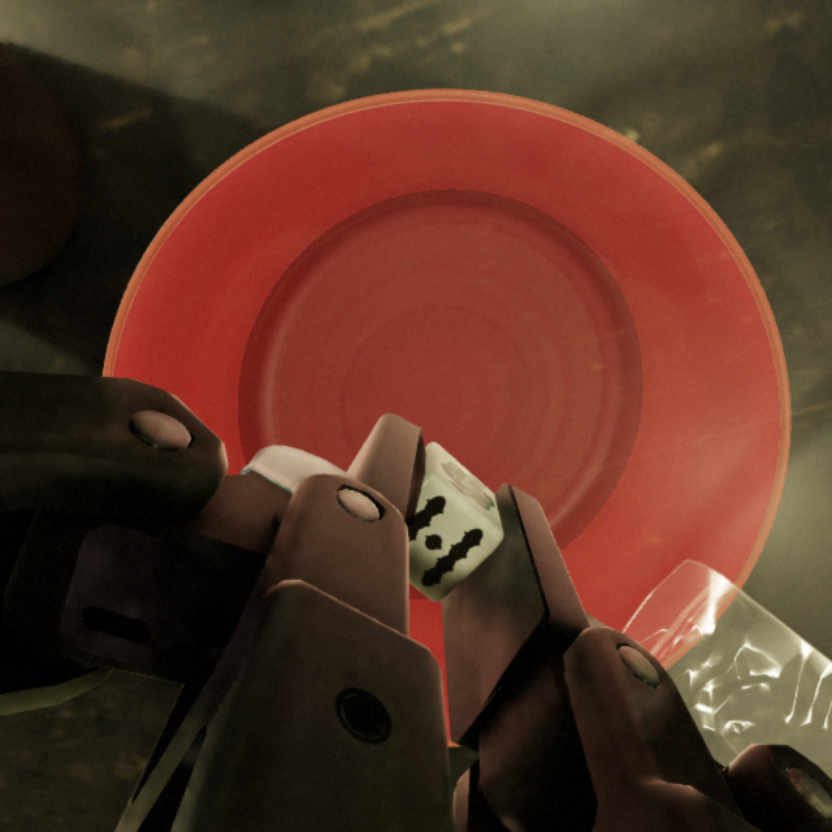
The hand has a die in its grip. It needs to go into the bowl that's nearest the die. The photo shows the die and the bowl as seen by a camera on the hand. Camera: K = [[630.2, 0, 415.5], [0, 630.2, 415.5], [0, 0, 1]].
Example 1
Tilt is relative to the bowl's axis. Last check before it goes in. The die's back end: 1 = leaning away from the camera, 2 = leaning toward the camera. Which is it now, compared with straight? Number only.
1
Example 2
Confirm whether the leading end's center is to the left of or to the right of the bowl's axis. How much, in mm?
Left, 0.2 mm
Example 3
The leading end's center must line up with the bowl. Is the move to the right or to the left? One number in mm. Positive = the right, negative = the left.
0.2
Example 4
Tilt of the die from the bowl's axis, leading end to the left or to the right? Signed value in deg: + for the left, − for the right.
1
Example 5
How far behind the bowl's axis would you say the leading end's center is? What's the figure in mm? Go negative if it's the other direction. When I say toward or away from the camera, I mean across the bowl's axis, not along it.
6.3
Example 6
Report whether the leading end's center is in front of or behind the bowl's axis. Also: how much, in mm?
Behind, 6.3 mm
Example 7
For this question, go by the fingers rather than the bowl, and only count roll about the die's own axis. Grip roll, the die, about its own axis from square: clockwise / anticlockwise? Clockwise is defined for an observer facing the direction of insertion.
Clockwise
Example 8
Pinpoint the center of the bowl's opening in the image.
[437, 460]
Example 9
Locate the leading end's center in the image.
[435, 499]
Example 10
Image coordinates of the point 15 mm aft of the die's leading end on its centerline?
[436, 538]
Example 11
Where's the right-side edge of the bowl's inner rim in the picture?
[779, 471]
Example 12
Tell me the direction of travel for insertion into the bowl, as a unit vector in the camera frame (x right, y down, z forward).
[0.04, -0.24, 0.97]
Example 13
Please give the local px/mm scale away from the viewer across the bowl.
5.5
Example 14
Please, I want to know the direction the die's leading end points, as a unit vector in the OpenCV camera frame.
[0.02, -0.27, 0.96]
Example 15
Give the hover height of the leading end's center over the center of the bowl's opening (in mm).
2.3 mm
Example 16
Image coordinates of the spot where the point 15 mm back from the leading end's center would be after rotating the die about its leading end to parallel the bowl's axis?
[433, 536]
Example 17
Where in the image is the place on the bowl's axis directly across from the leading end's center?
[437, 464]
